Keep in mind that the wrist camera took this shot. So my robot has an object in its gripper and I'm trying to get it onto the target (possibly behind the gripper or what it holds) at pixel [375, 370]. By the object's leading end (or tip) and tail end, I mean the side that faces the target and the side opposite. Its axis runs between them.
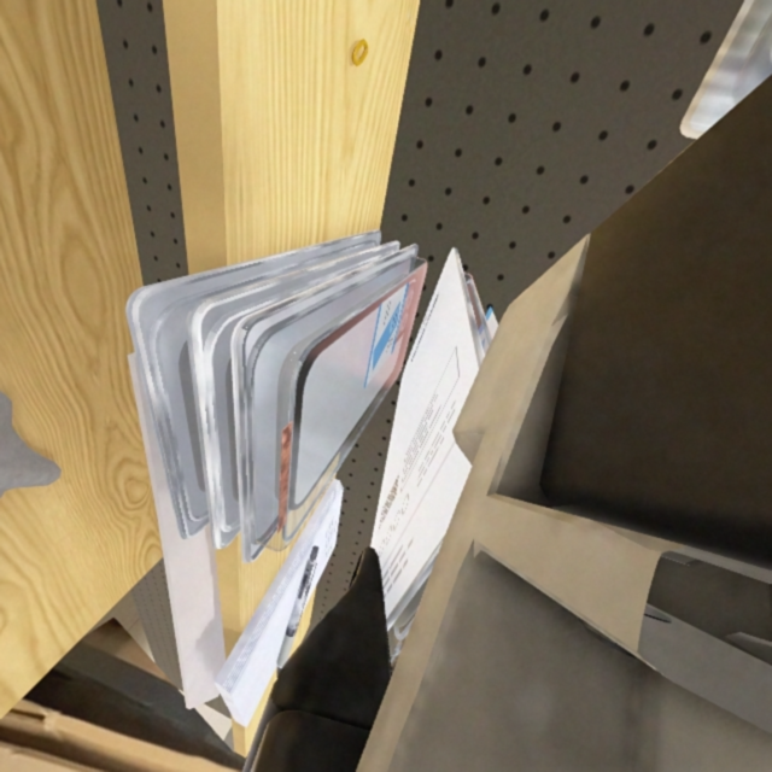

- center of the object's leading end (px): [417, 386]
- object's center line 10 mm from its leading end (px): [436, 392]
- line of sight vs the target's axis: 78°
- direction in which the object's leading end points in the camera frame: [-0.95, -0.32, -0.05]
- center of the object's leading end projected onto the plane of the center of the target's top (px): [371, 370]
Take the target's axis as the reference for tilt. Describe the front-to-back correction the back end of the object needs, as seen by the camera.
Leaning toward the camera
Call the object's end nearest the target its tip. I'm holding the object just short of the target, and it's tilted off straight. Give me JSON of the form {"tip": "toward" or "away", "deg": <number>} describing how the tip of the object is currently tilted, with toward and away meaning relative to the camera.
{"tip": "toward", "deg": 12}
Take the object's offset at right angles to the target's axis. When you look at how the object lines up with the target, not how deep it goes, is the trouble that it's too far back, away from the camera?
No
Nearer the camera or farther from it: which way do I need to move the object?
Farther from it.
